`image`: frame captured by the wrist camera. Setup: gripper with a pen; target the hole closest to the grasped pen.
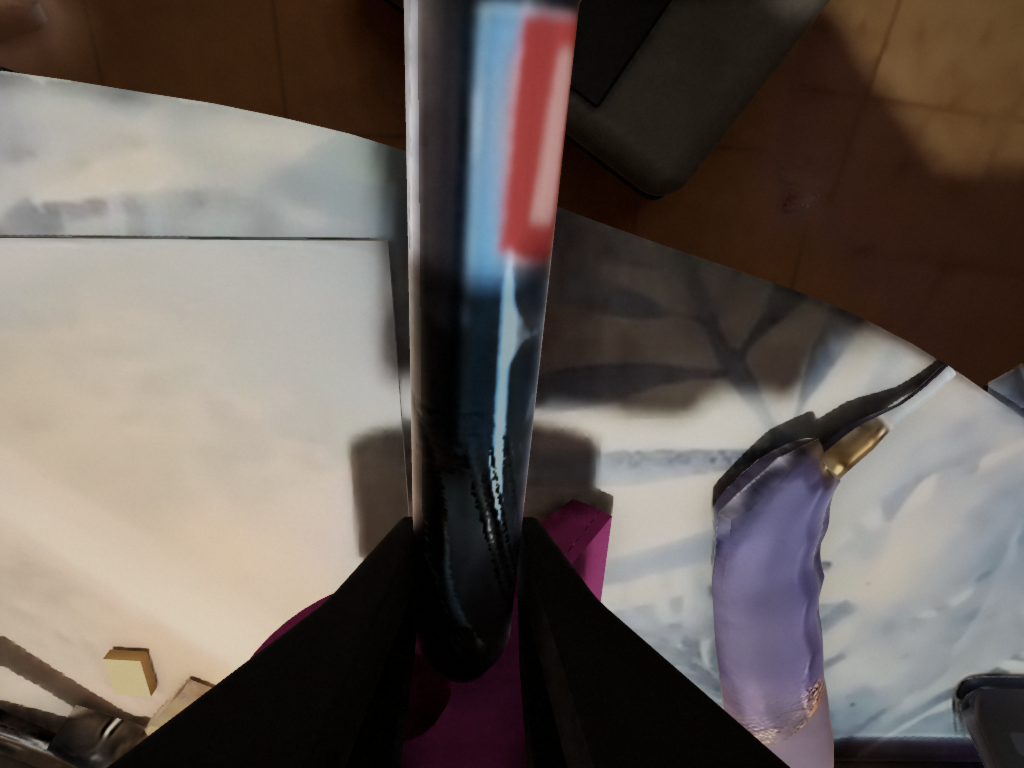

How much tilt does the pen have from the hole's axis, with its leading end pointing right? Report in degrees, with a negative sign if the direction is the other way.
-1
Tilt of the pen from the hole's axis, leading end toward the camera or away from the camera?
away
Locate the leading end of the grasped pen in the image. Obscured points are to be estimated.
(461, 649)
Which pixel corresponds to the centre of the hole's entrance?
(401, 693)
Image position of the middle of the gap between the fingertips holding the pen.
(469, 542)
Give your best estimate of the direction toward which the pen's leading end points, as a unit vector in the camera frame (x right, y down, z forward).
[-0.05, 0.89, 0.46]
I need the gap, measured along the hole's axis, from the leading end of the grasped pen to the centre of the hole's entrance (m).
0.0120
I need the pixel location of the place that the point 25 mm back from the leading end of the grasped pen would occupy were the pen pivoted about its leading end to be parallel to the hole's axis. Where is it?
(461, 547)
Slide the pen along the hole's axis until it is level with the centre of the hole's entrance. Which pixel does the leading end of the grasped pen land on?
(461, 692)
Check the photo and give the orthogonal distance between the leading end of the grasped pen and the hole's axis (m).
0.0119
